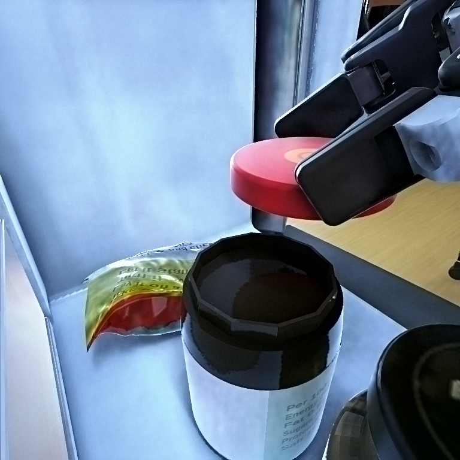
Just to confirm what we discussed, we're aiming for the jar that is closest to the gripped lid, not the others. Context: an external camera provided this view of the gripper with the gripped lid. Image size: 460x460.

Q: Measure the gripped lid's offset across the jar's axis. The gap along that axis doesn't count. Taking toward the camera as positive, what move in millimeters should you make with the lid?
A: 24.4 mm

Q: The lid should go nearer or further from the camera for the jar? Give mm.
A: Nearer, 24.4 mm.

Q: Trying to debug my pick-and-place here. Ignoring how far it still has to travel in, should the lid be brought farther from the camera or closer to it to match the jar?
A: Closer

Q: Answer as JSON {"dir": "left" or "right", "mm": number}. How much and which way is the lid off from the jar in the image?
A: {"dir": "right", "mm": 15.4}
